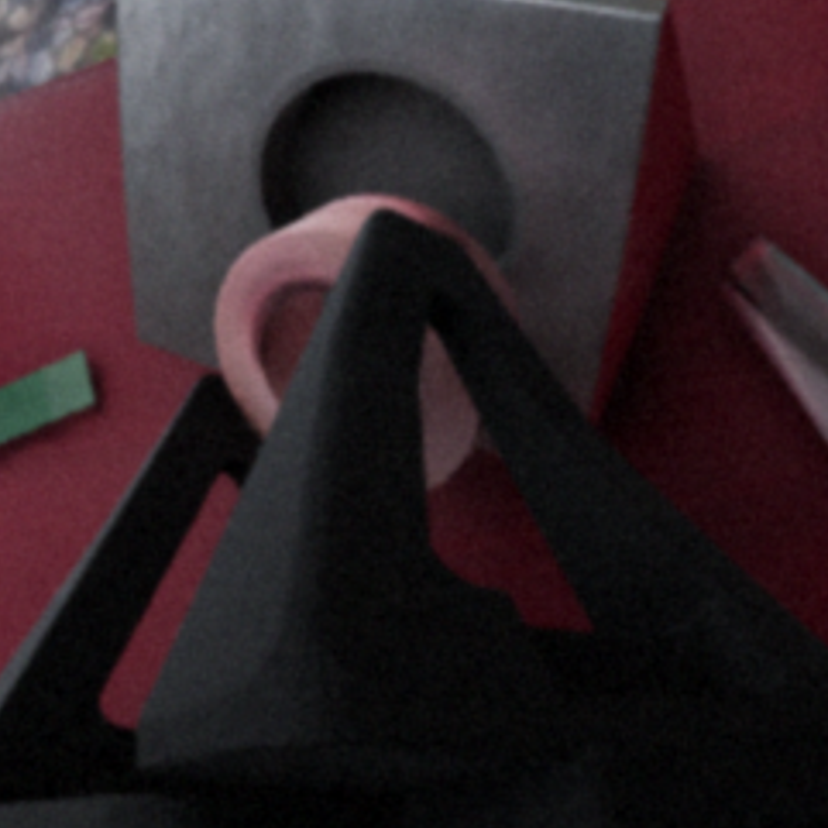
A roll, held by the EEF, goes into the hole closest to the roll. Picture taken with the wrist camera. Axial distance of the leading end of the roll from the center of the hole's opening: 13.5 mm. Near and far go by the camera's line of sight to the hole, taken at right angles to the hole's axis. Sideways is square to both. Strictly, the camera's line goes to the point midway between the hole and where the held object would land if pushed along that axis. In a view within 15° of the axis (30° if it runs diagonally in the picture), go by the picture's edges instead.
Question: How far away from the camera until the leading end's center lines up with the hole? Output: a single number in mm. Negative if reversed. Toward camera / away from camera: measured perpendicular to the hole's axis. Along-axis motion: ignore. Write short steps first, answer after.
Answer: Leading end at [393, 325], hole at [379, 202]
Gap along the axis ≈ 13.5 mm
Pushed straight in, it lands at [421, 285]
Its miss has a component of 38.4 px away from the camera
Scale that way ≈ 4.8 px/mm
Offset = 38.4 / 4.8 = 8.0 mm
Answer: -8.0
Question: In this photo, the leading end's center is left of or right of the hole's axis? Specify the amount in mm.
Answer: 14.6 mm right
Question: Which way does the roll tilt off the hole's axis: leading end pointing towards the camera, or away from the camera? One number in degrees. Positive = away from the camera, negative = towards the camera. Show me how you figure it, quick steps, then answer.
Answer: Leading end at [393, 325]
10 mm back along its center line: [363, 351]
If it were straight, that would be at [369, 359]
The difference has a component of 1.6 px towards the camera
At about 4.9 px/mm, that's 1.6 / 4.9 = 0.3 mm
Its tail end leans asin(0.3 / 10) = 2° that way, so its leading end points away from the camera
Answer: 2
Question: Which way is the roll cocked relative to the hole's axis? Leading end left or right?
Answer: Right
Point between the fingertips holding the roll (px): [317, 317]
